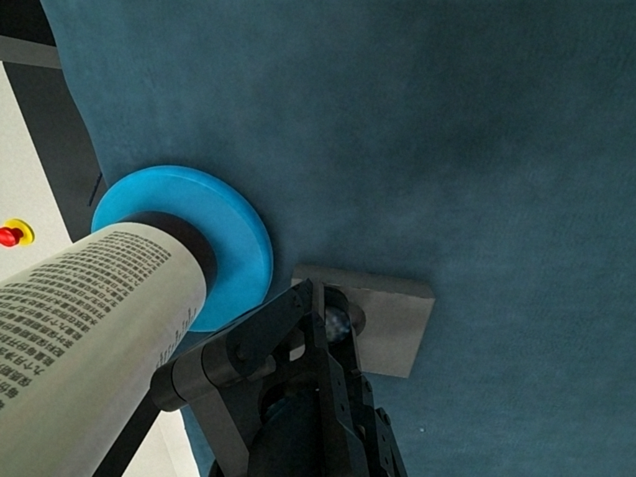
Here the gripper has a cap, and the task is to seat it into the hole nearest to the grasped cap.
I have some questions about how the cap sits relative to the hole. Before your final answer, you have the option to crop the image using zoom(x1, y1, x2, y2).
zoom(230, 240, 380, 390)
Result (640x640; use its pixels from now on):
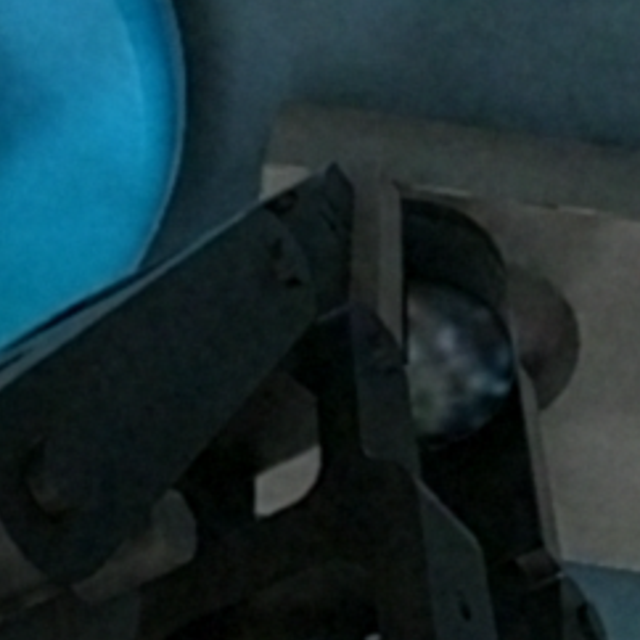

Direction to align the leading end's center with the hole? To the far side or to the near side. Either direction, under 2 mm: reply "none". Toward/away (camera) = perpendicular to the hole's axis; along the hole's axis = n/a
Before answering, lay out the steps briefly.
Leading end at (403, 282), hole at (470, 346)
Gap along the axis ≈ 1.5 mm
Pushed straight in, it lands at (404, 276)
Its miss has a component of 65.6 px to the near side
Scale that way ≈ 5.49 px/mm
Offset = 65.6 / 5.49 = 11.9 mm
=> Far side

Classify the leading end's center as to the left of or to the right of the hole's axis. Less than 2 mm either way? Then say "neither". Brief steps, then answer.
Leading end at (403, 282), hole at (470, 346)
Gap along the axis ≈ 1.5 mm
Pushed straight in, it lands at (404, 276)
Its miss has a component of 69.5 px left
Scale that way ≈ 6.76 px/mm
Offset = 69.5 / 6.76 = 10.3 mm
=> Left

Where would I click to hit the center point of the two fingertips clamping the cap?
(392, 326)

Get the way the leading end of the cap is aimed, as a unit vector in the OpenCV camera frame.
[0.04, -0.42, 0.91]

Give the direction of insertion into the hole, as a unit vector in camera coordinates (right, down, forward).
[0.08, -0.40, 0.91]

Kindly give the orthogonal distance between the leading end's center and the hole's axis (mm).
15.8
